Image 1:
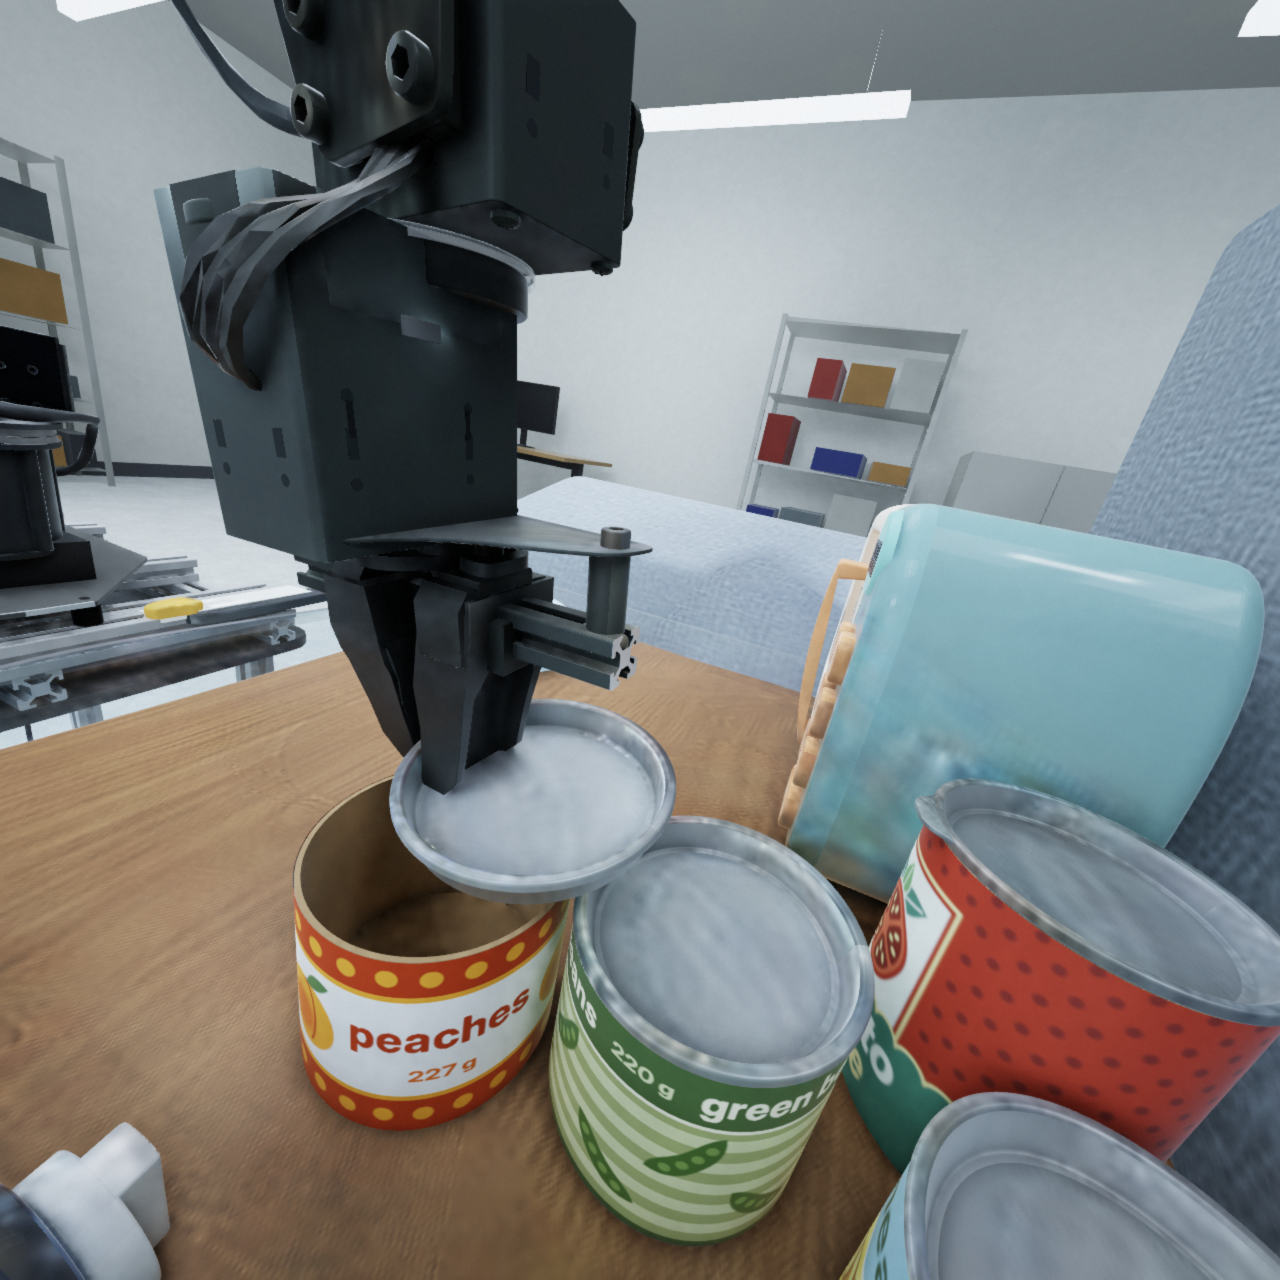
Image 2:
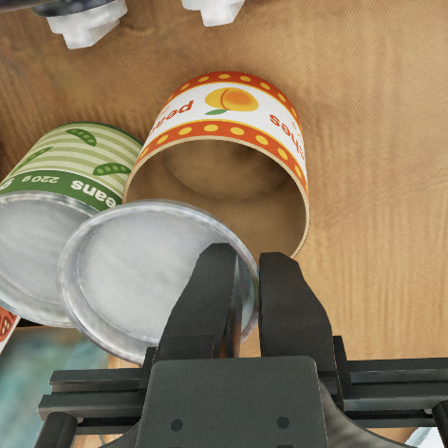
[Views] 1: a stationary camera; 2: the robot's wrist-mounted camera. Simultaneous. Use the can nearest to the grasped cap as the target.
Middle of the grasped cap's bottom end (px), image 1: (540, 799)
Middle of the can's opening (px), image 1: (449, 842)
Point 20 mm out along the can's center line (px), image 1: (453, 775)
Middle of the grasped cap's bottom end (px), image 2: (163, 275)
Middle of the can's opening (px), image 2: (215, 217)
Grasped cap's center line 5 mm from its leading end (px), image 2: (160, 285)
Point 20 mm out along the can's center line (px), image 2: (207, 259)
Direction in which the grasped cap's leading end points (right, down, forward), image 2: [0.06, -0.40, 0.92]
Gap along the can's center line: 14.9 mm
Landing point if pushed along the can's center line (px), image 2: (172, 244)
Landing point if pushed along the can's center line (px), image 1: (533, 846)
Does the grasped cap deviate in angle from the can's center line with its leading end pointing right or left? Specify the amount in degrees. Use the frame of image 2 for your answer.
Left, 0.3°
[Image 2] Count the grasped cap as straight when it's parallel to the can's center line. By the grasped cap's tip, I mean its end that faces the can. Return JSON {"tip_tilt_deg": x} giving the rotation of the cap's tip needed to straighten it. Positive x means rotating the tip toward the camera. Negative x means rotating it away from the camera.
{"tip_tilt_deg": 6.4}
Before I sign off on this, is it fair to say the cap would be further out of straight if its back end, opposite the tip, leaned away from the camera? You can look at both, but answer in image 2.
No
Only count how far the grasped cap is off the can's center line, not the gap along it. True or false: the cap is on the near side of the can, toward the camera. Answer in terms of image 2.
False
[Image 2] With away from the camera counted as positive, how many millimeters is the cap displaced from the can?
16.9 mm
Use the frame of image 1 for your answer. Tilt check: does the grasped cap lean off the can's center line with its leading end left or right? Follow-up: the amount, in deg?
Right, 5.5°
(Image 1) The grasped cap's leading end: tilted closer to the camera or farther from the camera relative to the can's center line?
Farther
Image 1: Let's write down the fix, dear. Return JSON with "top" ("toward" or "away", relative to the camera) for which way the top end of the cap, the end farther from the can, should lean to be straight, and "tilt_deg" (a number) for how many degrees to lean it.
{"top": "away", "tilt_deg": 3.2}
